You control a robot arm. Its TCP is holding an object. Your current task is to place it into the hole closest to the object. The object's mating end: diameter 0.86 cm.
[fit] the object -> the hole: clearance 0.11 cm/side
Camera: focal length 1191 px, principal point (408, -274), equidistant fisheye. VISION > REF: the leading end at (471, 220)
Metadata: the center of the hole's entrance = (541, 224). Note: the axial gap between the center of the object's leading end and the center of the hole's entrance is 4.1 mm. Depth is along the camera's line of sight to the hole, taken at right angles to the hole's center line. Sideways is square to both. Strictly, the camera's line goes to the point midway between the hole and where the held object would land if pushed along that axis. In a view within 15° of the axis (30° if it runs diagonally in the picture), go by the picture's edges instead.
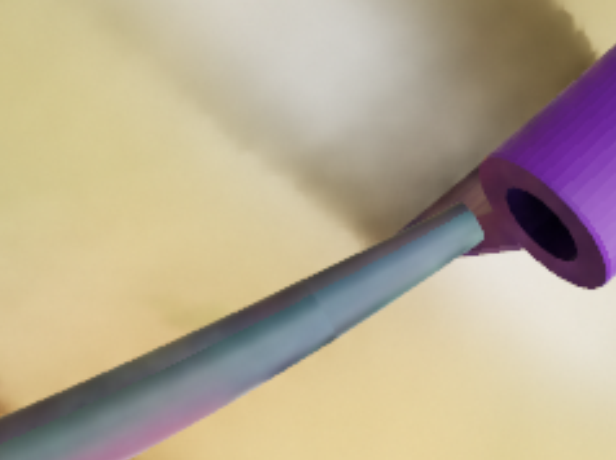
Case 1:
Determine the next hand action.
Tilt the object's back end 9.3° toward the bottom of the picture and 5.7° to the near side, pivoting on its leading end. Shift the object 6 mm toward the bottom of the picture and 5 mm to the near side. Then push it straight in.
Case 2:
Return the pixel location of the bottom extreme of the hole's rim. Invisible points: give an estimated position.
(574, 260)
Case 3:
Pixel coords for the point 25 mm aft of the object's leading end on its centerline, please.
(279, 330)
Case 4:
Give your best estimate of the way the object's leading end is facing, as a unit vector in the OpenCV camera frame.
[0.85, -0.39, 0.36]
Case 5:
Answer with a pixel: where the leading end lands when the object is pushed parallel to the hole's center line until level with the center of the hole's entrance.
(497, 199)
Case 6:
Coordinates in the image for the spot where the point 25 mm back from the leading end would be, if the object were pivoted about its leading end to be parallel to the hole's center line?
(302, 358)
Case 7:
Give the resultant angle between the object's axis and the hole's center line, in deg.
10.9
